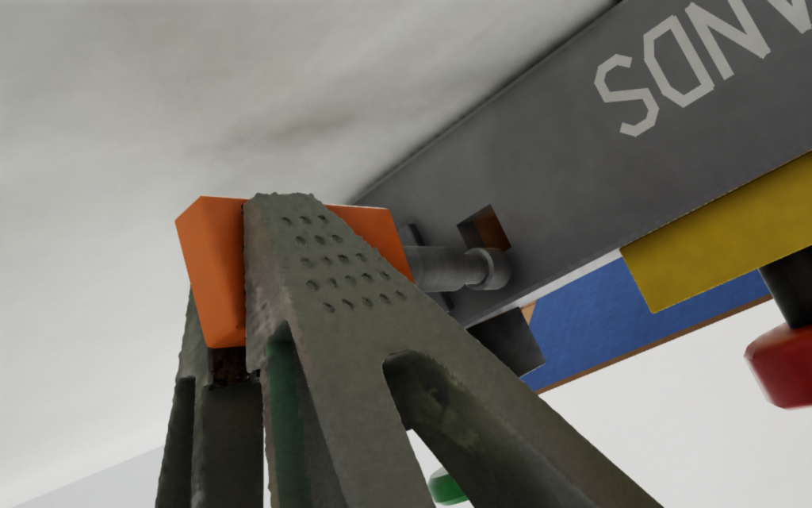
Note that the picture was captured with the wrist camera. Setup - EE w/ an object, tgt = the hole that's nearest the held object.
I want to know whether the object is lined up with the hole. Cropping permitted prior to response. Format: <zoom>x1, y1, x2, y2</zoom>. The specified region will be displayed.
<zoom>370, 160, 610, 400</zoom>
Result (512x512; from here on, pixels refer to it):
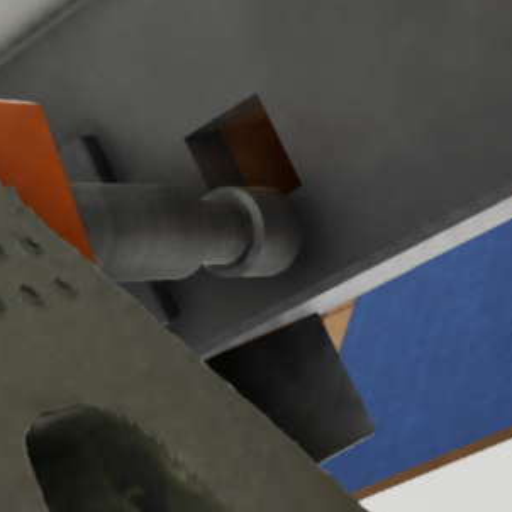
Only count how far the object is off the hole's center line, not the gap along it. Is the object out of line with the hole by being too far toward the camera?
Yes
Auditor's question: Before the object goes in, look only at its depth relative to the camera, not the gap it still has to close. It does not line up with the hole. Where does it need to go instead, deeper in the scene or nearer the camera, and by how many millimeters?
Deeper in the scene, 1 mm
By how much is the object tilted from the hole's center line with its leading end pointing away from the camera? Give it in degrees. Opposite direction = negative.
-1
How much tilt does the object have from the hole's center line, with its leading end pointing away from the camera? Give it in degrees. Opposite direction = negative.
-1
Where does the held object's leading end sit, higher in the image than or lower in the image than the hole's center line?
lower
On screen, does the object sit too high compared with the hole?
No
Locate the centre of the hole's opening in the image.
(242, 161)
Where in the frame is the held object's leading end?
(269, 231)
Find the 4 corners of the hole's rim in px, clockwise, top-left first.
(184, 138), (256, 91), (303, 185), (227, 228)
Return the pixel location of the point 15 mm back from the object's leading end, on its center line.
(162, 232)
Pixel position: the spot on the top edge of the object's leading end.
(261, 188)
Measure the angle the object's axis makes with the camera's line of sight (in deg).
36
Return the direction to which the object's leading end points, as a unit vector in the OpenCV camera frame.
[0.68, 0.01, 0.73]
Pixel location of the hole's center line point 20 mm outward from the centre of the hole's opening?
(108, 195)
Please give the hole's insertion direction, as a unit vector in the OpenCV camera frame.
[0.63, -0.16, 0.76]
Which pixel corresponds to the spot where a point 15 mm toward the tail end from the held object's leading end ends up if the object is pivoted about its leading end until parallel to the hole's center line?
(172, 262)
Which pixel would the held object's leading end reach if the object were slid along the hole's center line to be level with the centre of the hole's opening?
(275, 229)
